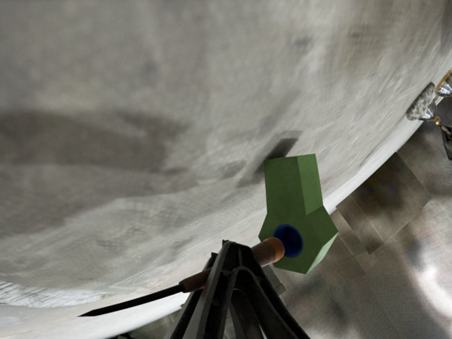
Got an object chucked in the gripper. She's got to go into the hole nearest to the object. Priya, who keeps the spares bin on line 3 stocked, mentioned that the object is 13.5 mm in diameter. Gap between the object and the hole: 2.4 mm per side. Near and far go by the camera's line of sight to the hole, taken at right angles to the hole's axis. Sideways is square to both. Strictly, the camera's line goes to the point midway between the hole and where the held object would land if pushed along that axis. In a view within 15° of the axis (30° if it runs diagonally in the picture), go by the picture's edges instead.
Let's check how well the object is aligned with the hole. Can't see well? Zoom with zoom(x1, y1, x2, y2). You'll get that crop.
zoom(230, 200, 330, 300)
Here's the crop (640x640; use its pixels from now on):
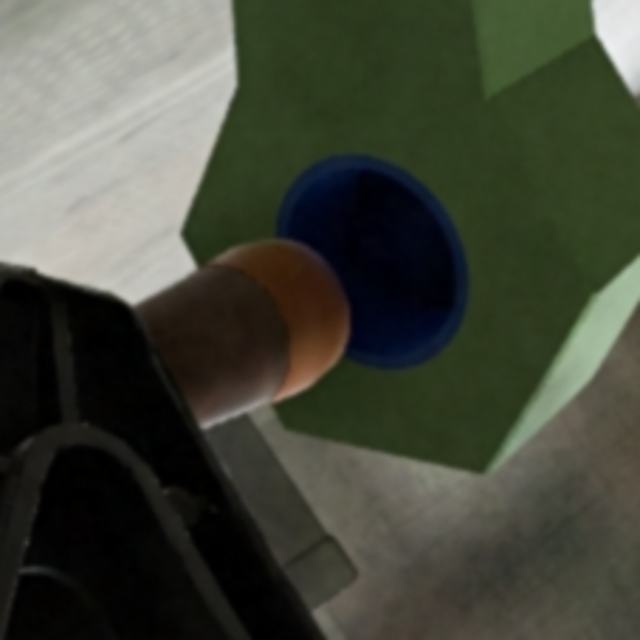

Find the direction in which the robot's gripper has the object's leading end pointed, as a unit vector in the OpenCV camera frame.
[0.71, -0.01, 0.70]

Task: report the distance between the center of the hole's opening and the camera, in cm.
13.5 cm

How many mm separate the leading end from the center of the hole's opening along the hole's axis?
7.9 mm

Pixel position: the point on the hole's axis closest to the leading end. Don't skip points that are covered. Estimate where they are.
(317, 295)

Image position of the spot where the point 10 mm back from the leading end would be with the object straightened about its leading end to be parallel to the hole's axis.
(226, 347)

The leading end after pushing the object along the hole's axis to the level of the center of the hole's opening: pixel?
(348, 273)

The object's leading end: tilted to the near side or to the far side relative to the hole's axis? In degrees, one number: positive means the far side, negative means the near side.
6

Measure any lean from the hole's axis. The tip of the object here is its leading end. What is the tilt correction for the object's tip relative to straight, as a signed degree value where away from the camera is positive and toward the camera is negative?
-6°

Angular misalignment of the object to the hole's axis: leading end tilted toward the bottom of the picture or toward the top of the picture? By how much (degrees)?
down, 3°

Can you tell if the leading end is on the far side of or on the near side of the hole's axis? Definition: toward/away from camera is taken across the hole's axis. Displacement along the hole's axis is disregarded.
far side

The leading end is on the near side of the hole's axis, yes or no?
no

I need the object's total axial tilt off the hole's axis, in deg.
7°
